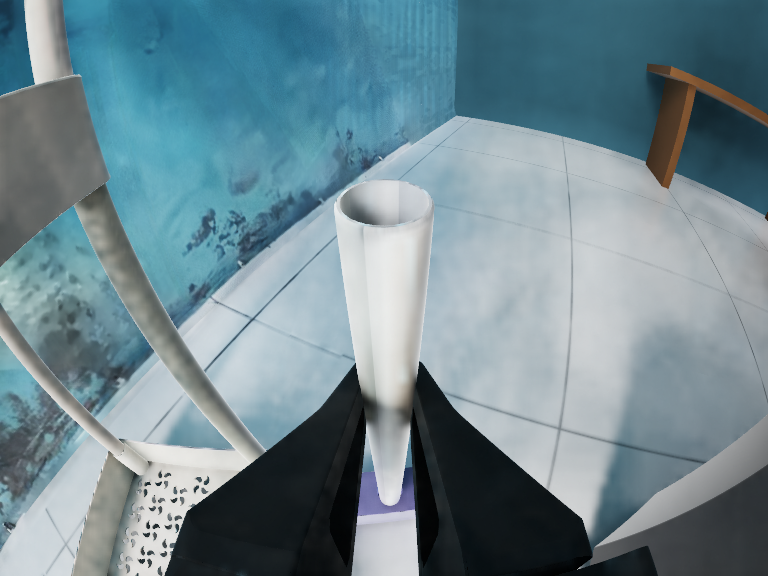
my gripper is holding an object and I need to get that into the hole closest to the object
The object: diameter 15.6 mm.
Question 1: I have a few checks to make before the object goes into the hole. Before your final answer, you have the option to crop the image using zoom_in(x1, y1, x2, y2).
zoom_in(350, 450, 450, 550)
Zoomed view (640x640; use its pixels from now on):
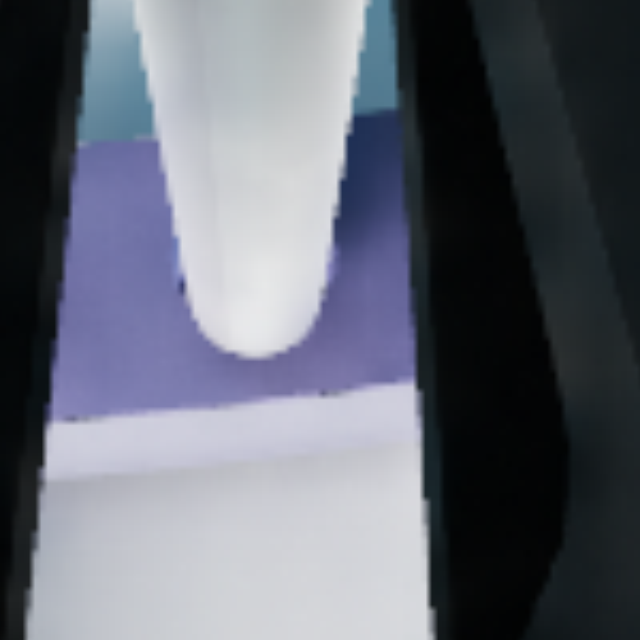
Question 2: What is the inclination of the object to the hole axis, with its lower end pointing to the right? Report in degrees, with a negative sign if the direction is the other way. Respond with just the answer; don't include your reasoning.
0
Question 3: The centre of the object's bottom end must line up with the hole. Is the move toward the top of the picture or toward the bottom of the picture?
up
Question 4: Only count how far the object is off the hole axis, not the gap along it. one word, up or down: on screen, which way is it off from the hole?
down
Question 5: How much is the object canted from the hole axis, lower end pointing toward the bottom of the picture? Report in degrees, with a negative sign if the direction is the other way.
-4
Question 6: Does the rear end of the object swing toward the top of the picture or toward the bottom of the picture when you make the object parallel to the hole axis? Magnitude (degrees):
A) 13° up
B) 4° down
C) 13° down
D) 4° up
D
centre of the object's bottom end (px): (255, 295)
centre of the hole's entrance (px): (253, 256)
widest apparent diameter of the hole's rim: 164 px
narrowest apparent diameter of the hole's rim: 148 px
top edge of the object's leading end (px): (255, 235)
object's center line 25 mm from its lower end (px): (254, 260)
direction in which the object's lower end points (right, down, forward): [0.02, 0.70, 0.71]
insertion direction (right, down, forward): [0.02, 0.75, 0.66]
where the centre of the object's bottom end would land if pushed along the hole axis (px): (255, 296)
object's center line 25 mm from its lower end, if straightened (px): (254, 245)
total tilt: 4°
